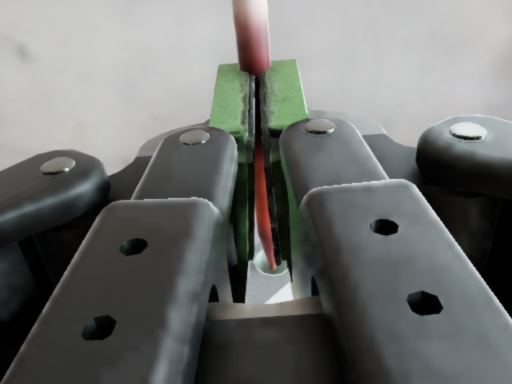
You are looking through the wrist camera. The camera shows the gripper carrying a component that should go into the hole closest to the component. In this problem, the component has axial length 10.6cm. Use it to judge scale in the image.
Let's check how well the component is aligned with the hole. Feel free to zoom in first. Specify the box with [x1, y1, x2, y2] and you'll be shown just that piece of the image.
[220, 200, 340, 320]
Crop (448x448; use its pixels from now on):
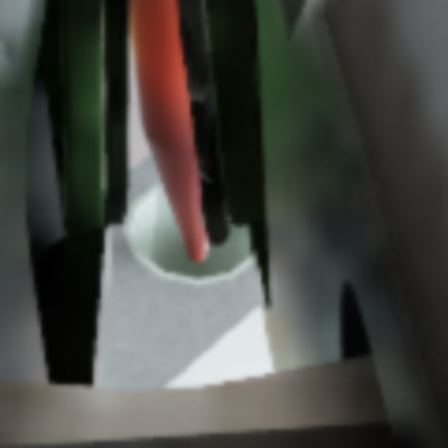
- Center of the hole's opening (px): (193, 230)
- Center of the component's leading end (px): (197, 258)
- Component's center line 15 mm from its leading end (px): (186, 140)
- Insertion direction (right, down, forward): [-0.07, 0.78, 0.62]
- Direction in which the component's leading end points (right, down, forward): [0.08, 0.75, 0.66]
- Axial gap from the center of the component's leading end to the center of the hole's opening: 1.2 mm
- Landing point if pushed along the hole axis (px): (196, 268)

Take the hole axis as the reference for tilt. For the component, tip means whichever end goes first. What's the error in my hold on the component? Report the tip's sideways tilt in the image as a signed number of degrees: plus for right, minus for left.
8°

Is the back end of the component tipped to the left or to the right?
left

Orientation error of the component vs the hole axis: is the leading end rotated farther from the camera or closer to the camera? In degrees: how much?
4 degrees farther

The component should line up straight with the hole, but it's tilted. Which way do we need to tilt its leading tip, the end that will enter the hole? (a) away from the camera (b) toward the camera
b

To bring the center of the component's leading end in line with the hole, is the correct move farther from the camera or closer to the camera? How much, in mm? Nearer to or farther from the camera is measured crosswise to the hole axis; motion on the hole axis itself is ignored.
4.3 mm farther
